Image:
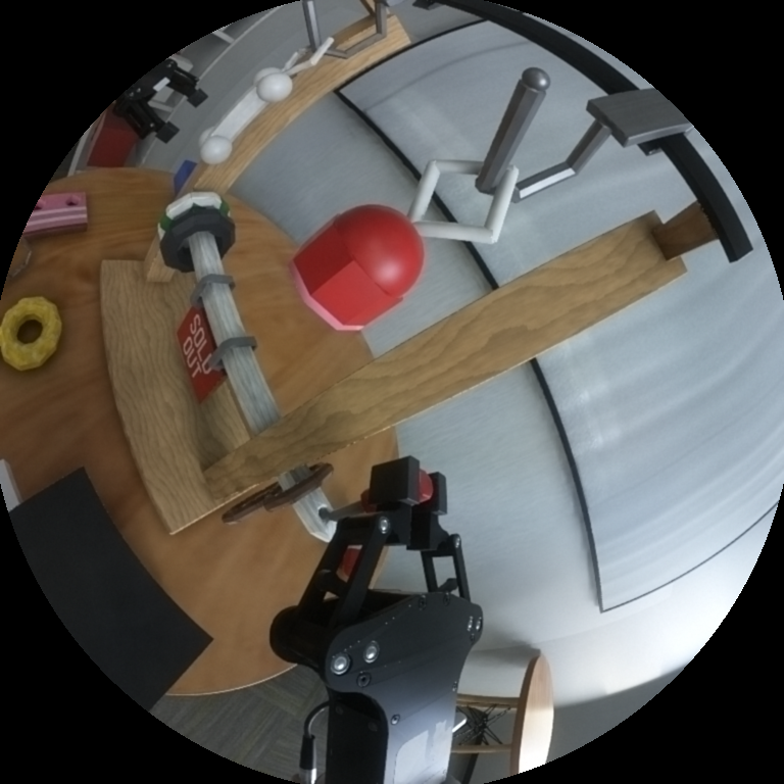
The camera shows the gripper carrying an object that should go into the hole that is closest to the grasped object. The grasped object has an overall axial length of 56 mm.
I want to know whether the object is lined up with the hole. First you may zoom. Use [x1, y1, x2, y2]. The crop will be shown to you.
[290, 480, 400, 590]
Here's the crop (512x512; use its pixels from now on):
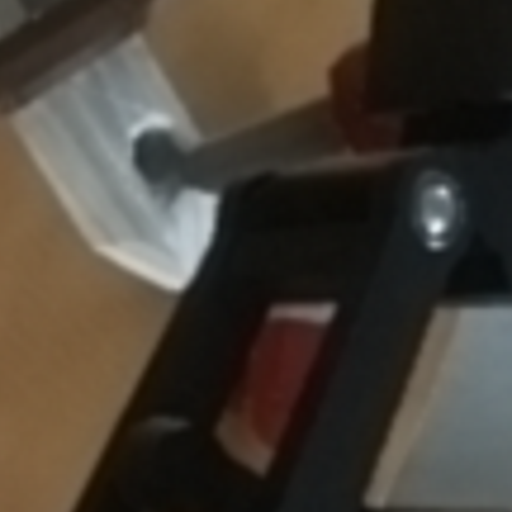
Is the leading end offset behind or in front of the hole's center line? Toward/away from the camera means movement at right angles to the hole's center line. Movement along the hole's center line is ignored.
In front
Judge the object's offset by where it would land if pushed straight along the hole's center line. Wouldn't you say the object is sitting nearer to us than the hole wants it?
Yes
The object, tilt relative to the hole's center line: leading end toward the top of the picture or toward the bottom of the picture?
Down
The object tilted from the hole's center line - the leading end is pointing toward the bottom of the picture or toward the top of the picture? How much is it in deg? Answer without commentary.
Down, 5 deg
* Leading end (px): [185, 178]
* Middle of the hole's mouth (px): [163, 154]
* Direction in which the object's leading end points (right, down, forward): [-0.79, 0.49, 0.38]
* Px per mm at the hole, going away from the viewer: 6.5
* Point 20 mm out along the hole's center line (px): [293, 123]
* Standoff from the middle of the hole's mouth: 5 mm
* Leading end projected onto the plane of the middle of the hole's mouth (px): [157, 183]
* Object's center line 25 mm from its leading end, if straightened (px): [360, 137]
